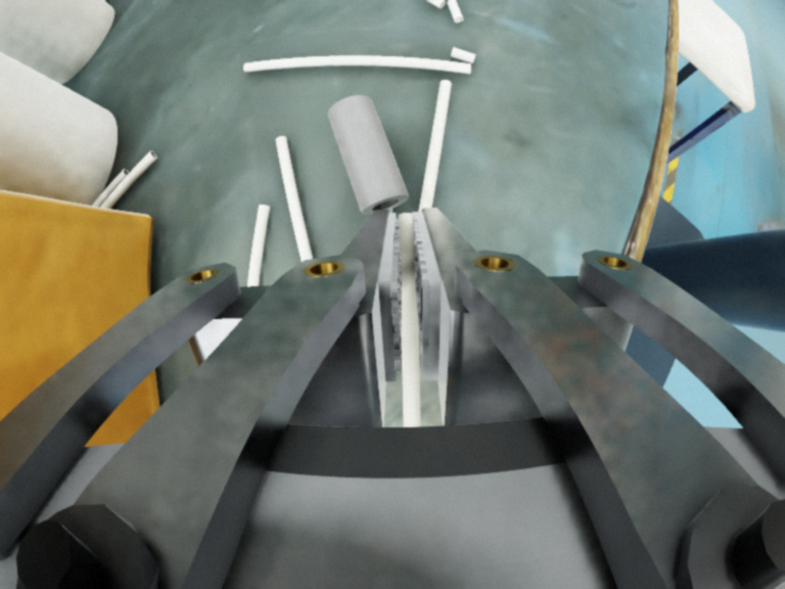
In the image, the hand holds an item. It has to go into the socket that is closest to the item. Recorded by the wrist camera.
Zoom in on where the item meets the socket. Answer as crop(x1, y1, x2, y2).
crop(320, 110, 500, 290)
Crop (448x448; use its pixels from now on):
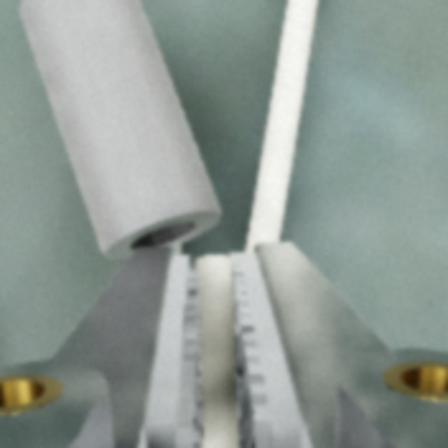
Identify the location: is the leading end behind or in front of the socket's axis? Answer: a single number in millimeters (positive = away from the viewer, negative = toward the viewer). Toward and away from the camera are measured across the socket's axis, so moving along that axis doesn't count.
-6
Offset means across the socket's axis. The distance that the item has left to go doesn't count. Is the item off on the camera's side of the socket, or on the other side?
the camera's side
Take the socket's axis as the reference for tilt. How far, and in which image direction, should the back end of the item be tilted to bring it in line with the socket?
17° to the right
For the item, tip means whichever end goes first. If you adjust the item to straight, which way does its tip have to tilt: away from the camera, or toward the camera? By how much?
Toward the camera, 10 degrees
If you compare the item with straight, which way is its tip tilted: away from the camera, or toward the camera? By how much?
Away from the camera, 10 degrees
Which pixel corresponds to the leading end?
[214, 261]
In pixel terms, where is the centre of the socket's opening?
[163, 236]
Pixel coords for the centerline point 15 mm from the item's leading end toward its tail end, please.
[218, 374]
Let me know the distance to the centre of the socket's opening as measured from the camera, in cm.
11.8 cm
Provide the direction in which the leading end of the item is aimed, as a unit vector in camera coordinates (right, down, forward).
[-0.03, -0.99, 0.11]
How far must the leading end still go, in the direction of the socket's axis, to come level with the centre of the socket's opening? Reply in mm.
7 mm
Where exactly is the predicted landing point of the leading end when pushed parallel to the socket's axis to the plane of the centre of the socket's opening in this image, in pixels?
[196, 213]
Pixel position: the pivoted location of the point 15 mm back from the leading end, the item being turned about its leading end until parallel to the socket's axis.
[253, 370]
